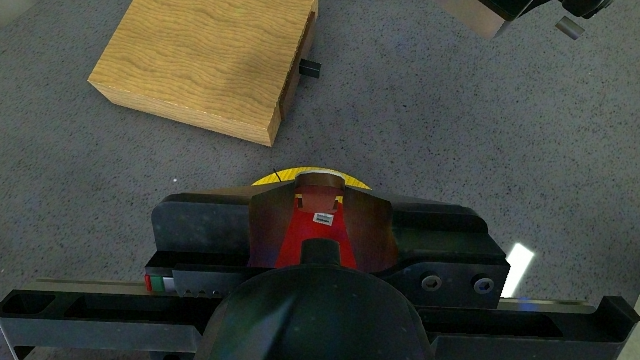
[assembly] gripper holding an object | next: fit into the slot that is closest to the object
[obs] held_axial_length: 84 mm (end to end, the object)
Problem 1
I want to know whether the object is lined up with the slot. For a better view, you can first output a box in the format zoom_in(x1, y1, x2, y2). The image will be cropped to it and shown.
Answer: zoom_in(280, 180, 380, 280)
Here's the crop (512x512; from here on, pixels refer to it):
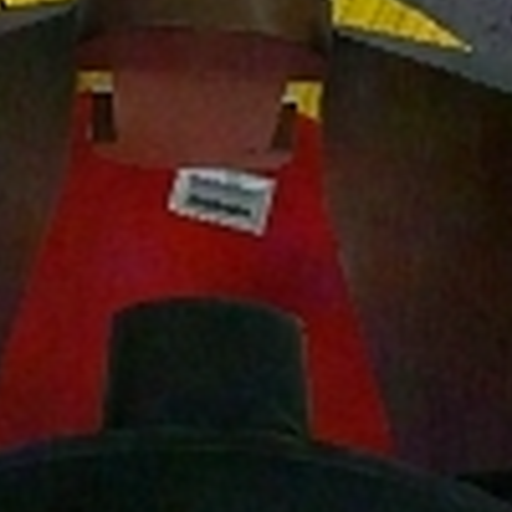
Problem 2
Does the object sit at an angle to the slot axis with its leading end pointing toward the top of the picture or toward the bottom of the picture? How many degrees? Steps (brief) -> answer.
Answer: Leading end at (188, 164)
50 mm back along its center line: (198, 77)
If it were straight, that would be at (202, 80)
The difference has a component of 3.4 px toward the top of the picture
At about 8.5 px/mm, that's 3.4 / 8.5 = 0.4 mm
Its rear end leans asin(0.4 / 50) = 0° that way
So: 0°
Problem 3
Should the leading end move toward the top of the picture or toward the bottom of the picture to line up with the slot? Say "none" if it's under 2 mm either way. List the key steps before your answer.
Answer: Leading end at (188, 164), slot at (221, 195)
Gap along the axis ≈ 4.1 mm
Pushed straight in, it lands at (187, 169)
Its miss has a component of 25.0 px toward the top of the picture
Scale that way ≈ 6.81 px/mm
Offset = 25.0 / 6.81 = 3.7 mm
So: down
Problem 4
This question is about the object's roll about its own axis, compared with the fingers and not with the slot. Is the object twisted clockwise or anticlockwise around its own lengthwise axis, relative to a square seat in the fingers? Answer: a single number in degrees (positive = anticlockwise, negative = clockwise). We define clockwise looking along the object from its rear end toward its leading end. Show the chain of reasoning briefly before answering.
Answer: Across its leading end, its midline runs from (160, 162) to (216, 166)
Square in the fingers, that would run from (160, 163) to (216, 165)
So it's rolled about 0°
So: 0
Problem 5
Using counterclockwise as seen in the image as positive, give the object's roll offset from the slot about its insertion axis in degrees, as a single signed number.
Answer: 12
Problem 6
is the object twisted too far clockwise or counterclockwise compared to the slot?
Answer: counterclockwise
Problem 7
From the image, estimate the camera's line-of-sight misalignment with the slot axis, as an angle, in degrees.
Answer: 10
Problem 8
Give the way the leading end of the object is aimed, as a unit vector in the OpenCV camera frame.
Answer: [-0.03, 0.29, 0.96]
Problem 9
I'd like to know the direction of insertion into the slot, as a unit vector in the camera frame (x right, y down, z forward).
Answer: [-0.04, 0.29, 0.96]
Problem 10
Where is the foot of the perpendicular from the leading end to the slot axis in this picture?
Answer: (223, 190)
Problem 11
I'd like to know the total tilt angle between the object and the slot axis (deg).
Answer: 1
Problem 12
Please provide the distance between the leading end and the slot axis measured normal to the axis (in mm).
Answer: 6.1
